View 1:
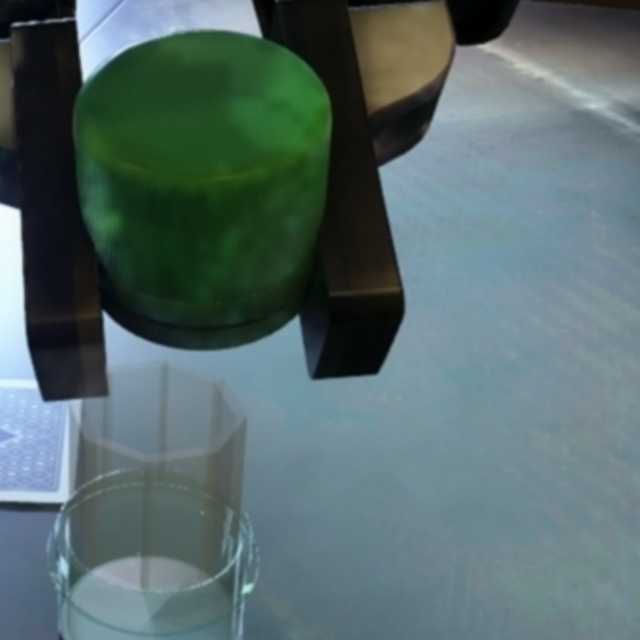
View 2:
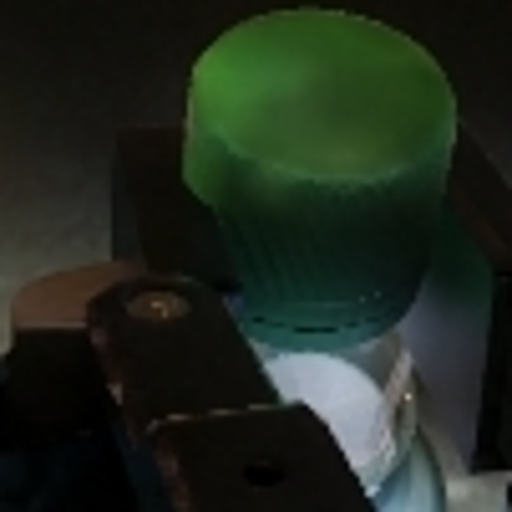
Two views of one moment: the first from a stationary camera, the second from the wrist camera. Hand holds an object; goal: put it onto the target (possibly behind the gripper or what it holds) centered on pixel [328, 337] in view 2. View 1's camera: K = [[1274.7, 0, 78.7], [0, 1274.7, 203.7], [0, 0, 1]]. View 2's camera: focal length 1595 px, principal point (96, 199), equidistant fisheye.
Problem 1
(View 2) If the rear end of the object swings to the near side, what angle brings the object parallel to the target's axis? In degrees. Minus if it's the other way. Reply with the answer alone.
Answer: +17

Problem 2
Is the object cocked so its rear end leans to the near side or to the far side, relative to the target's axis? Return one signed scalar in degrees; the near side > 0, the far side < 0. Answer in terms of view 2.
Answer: -17

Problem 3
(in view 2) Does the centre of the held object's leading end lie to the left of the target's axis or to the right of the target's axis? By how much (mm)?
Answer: Left, 4 mm

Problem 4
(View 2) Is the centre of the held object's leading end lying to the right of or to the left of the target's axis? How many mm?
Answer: Left, 4 mm
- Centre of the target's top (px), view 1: (157, 407)
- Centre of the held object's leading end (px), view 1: (201, 264)
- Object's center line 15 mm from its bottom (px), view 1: (200, 160)
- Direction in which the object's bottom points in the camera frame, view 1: [0.07, 0.73, 0.68]
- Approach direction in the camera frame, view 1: [0.00, 0.90, 0.45]
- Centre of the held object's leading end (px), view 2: (302, 258)
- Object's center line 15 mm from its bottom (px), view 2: (317, 151)
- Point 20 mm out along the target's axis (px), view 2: (344, 259)
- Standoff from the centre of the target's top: 19 mm
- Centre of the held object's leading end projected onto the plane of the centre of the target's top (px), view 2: (290, 333)
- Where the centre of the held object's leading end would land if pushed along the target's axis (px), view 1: (194, 411)
